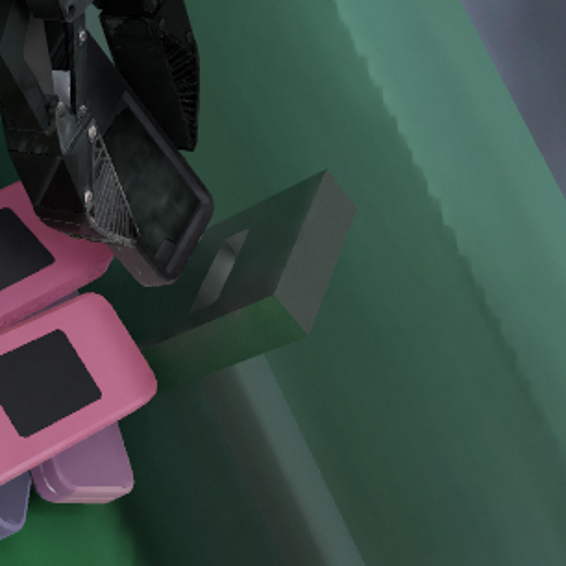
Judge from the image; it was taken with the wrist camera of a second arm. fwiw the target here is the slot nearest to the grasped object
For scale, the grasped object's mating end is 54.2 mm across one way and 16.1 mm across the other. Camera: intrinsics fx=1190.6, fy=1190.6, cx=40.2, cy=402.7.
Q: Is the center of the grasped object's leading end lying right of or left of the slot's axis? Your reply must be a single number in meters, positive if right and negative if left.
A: -0.0060
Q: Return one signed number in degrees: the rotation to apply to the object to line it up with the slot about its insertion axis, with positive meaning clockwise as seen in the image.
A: -12.0
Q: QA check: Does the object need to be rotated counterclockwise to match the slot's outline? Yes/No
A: Yes
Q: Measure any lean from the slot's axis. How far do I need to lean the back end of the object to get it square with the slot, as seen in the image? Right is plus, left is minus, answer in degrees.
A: -1.9°
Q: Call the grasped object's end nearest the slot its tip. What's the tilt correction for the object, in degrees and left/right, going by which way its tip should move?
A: 1.9° right
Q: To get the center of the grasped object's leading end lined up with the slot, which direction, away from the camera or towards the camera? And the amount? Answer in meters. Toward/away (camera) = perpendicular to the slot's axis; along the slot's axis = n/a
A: Hard to tell from this view: somewhere between 0.0000 m and 0.0100 m away. A closer look or another angle would help.
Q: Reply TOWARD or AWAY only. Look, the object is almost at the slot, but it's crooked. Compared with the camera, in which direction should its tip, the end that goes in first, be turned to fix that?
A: TOWARD
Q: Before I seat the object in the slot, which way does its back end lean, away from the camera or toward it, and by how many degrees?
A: Toward the camera, by 10.3 degrees.
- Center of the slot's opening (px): (220, 269)
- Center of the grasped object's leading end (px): (185, 250)
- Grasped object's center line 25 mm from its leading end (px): (154, 211)
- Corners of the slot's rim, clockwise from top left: (223, 239), (251, 226), (216, 302), (187, 314)
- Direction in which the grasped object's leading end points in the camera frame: [0.60, 0.61, 0.51]
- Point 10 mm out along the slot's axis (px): (206, 254)
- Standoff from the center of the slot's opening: 0.0195 m
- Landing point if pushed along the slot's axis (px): (212, 280)
